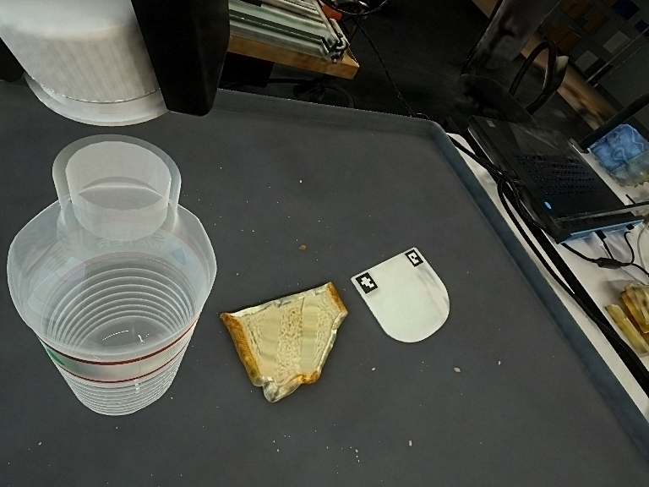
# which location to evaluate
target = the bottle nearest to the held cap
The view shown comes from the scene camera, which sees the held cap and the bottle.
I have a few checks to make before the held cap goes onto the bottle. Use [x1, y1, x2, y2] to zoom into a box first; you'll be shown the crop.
[0, 0, 330, 330]
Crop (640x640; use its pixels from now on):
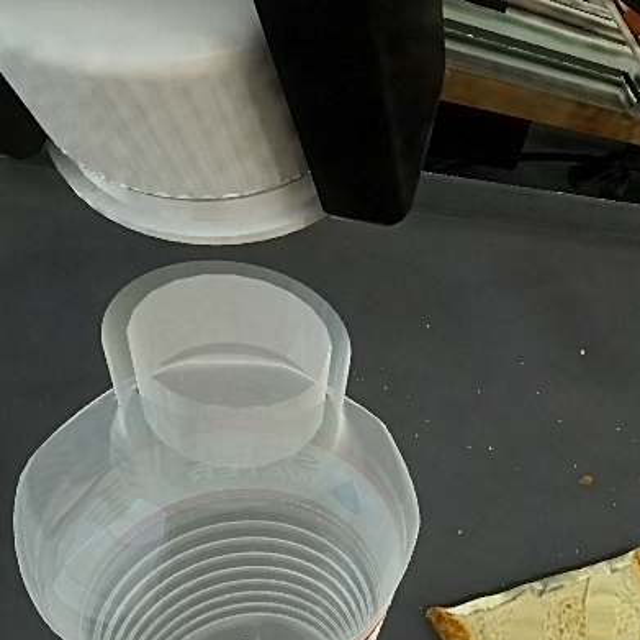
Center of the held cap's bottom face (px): (226, 130)
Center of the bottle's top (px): (236, 337)
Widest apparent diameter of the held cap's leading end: 326 px
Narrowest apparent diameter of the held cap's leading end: 220 px
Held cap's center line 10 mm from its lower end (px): (178, 23)
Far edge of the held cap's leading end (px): (216, 27)
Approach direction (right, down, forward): [-0.42, 0.52, 0.74]
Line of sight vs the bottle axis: 41°
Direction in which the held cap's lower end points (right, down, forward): [-0.19, 0.36, 0.91]
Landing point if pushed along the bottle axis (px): (234, 338)
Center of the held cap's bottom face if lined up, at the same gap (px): (229, 130)
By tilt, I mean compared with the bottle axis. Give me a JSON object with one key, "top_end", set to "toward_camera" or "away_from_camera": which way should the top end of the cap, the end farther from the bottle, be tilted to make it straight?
{"top_end": "away_from_camera"}
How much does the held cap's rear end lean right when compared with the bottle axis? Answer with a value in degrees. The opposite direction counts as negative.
-17
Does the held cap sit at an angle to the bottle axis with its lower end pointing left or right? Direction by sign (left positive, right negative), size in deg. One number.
-17
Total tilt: 19°
